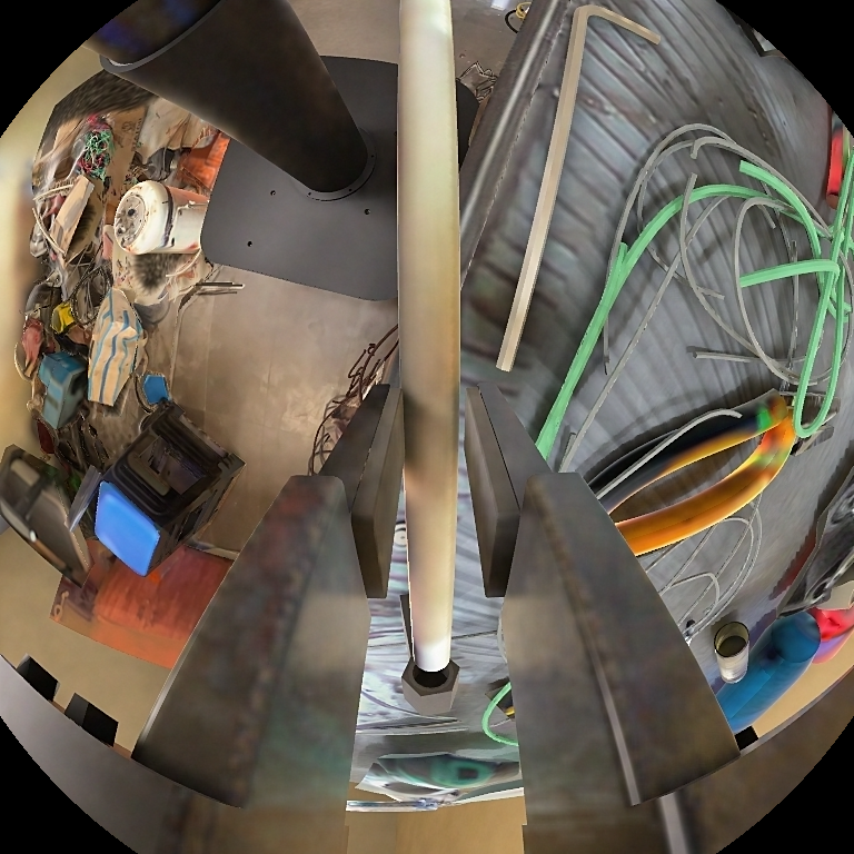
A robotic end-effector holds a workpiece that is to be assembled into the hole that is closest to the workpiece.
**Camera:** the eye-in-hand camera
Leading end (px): (431, 658)
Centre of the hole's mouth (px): (430, 672)
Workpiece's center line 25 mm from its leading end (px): (431, 621)
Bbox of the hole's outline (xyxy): [412, 657, 449, 687]
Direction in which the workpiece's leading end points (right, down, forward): [0.01, 0.95, 0.32]
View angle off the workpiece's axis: 34°
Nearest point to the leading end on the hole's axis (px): (430, 661)
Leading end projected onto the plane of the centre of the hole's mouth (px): (431, 669)
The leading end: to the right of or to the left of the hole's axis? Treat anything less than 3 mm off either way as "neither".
neither
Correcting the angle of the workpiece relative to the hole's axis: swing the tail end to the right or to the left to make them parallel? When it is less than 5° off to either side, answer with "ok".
ok
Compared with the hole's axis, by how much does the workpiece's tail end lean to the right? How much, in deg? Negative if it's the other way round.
0
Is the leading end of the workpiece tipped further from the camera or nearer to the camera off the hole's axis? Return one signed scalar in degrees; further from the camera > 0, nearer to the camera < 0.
-4
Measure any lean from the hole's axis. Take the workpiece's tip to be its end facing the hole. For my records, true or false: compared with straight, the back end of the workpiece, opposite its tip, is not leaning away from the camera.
False
